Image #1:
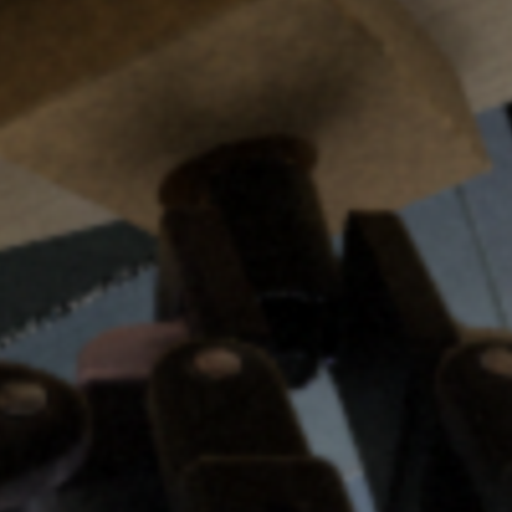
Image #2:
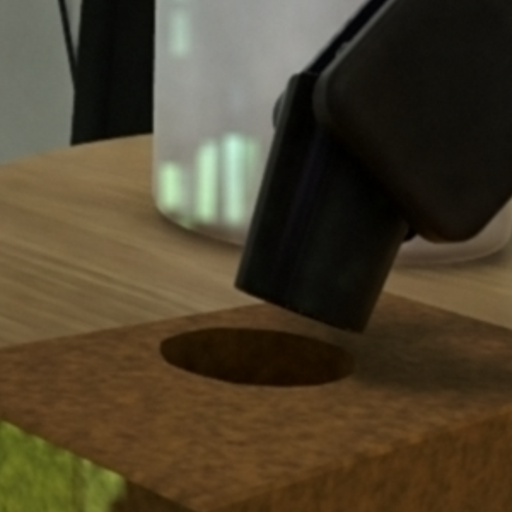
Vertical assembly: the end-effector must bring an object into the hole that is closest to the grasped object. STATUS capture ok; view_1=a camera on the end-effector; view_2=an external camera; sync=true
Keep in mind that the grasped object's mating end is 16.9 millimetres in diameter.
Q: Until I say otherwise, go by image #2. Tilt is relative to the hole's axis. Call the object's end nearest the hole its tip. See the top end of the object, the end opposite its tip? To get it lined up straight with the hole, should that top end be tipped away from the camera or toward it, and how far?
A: Toward the camera, 16 degrees.
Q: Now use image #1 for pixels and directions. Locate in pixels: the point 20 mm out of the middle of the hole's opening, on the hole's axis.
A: (277, 313)
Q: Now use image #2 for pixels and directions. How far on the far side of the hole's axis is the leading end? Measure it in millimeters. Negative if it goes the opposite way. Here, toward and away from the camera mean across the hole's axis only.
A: 0.2
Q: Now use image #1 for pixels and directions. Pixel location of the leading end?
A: (258, 198)
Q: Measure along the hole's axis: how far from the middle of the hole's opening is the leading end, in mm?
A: 5.3 mm
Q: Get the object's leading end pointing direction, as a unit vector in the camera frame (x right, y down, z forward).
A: [0.01, -0.75, 0.66]
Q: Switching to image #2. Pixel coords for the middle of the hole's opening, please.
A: (259, 355)
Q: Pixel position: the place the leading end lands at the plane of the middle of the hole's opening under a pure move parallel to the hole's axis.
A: (295, 358)
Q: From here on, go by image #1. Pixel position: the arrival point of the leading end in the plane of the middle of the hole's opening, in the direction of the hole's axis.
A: (248, 162)
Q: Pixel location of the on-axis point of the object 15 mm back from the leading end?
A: (271, 285)
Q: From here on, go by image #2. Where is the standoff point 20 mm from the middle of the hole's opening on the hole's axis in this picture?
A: (270, 173)
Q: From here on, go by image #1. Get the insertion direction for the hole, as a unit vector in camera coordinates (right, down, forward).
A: [-0.19, -0.90, 0.39]
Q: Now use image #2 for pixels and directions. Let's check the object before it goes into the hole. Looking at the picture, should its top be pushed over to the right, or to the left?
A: Left
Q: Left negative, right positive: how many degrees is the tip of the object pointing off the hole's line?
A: -15°
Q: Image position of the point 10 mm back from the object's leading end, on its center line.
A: (327, 226)
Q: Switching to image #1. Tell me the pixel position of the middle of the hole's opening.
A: (238, 177)
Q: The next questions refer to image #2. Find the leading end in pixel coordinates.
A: (298, 312)
